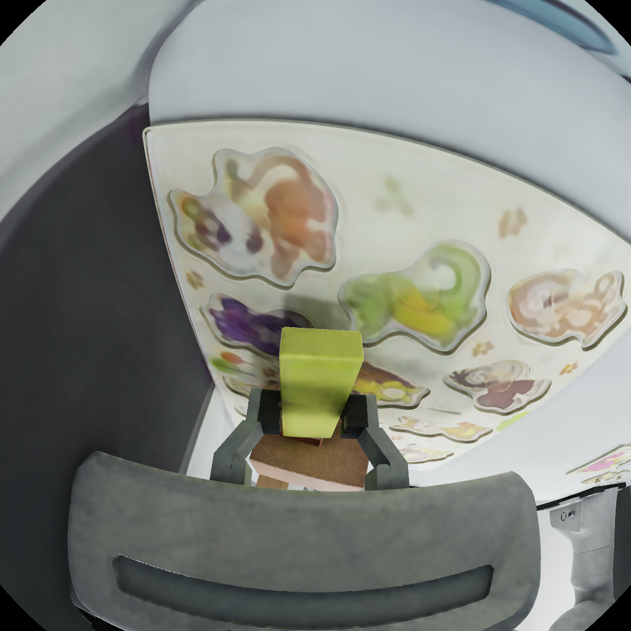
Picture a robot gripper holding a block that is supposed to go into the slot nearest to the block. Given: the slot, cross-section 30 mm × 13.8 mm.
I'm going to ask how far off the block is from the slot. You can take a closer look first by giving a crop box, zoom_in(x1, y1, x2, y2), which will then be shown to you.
zoom_in(250, 290, 410, 450)
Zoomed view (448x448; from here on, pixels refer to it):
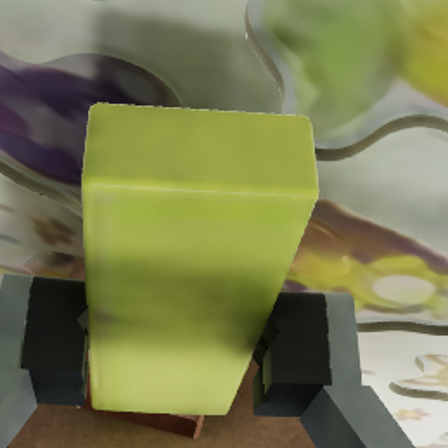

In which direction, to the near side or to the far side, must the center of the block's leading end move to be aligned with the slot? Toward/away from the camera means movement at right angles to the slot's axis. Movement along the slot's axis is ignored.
near side

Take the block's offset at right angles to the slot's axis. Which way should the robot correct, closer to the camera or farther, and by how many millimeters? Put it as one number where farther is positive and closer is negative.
-1.6 mm

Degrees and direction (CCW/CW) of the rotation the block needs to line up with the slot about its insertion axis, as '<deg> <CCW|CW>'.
13 CW

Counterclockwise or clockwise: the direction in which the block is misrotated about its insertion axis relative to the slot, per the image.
counterclockwise

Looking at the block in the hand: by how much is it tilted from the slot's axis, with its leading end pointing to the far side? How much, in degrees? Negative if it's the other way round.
-1

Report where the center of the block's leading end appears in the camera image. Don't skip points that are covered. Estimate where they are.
(160, 386)

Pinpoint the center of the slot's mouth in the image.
(139, 394)

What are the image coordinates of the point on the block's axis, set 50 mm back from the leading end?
(178, 285)

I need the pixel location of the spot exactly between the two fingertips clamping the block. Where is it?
(176, 294)

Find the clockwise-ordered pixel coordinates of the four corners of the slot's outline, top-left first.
(83, 348), (212, 383), (198, 440), (65, 403)

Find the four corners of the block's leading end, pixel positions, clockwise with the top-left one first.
(94, 355), (227, 361), (227, 416), (91, 410)

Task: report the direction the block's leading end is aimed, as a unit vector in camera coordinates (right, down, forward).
[-0.08, 0.67, 0.74]

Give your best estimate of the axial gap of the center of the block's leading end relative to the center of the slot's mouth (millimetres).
3.2 mm

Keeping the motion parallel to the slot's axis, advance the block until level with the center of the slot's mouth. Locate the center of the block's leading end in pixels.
(159, 391)

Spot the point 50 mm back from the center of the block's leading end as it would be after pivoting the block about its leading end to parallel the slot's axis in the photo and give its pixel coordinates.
(180, 289)
